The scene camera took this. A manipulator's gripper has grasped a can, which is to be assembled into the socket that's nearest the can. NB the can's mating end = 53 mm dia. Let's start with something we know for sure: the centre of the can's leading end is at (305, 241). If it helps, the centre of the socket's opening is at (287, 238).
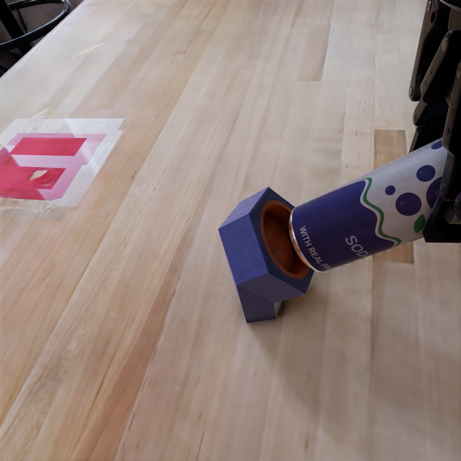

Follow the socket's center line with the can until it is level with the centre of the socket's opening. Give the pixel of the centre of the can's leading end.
(298, 243)
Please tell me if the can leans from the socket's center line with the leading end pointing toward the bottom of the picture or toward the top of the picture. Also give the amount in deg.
0 degrees
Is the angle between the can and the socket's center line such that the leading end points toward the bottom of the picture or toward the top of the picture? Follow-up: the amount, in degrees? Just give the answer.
0 degrees
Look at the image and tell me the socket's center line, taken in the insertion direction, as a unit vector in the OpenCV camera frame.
[-0.72, 0.35, 0.61]
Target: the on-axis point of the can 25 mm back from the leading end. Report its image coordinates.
(334, 229)
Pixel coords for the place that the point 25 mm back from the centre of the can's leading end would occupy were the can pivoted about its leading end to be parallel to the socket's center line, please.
(333, 229)
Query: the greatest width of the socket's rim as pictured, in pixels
74
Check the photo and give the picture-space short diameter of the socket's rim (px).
37
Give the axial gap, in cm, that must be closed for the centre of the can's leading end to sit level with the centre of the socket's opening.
0.64 cm
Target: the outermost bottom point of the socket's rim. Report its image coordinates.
(301, 272)
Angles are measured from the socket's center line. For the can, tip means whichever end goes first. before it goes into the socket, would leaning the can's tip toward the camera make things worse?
yes
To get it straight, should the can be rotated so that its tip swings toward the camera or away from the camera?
Away from the camera
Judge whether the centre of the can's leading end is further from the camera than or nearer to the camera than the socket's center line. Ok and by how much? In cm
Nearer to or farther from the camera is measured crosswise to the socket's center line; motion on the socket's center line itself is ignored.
1.23 cm further
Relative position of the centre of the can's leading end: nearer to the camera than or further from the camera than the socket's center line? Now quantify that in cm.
1.23 cm further
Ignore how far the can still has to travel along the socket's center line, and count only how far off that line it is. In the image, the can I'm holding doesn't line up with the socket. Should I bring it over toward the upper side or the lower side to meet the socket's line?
upper
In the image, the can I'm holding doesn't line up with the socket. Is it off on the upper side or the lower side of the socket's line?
lower
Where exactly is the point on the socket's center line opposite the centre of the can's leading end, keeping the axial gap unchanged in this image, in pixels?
(294, 235)
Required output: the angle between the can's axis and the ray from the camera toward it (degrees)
65
